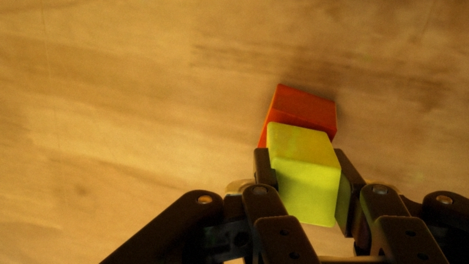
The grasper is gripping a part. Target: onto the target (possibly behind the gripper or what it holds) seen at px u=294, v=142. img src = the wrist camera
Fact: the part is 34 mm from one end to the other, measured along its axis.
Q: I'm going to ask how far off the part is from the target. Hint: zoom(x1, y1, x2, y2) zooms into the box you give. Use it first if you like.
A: zoom(220, 70, 360, 210)
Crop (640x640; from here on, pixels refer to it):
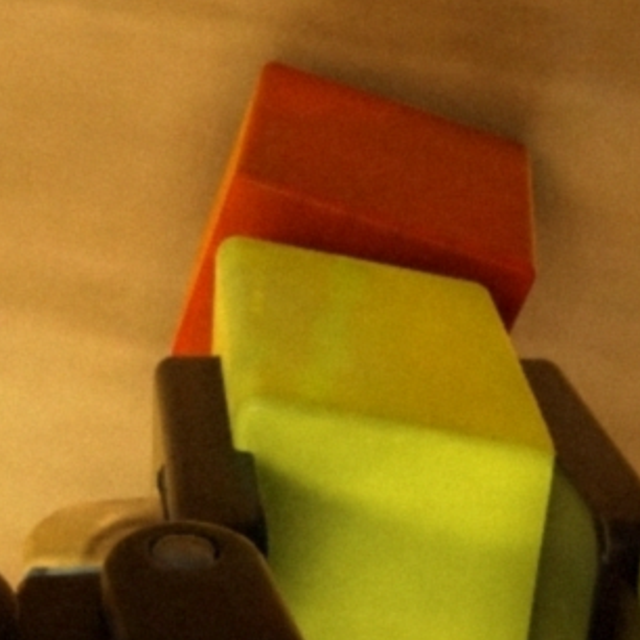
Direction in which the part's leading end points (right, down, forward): [0.02, -0.44, 0.90]
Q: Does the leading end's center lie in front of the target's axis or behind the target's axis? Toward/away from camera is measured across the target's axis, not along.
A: Behind
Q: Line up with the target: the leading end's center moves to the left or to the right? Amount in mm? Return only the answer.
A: Left, 1.0 mm
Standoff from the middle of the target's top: 5.0 mm
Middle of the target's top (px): (340, 332)
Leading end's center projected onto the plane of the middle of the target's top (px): (347, 355)
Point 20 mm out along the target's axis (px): (327, 435)
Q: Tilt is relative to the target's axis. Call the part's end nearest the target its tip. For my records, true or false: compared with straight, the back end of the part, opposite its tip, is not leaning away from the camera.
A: True
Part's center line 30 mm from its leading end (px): (385, 543)
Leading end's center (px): (344, 379)
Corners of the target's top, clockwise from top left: (235, 167), (542, 272), (438, 486), (156, 388)
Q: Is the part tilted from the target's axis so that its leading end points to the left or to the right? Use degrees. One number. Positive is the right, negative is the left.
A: -10
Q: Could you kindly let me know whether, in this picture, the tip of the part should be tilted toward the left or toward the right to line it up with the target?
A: The tip should be tilted toward the right.
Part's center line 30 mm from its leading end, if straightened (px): (323, 552)
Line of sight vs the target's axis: 30°
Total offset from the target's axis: 2.8 mm
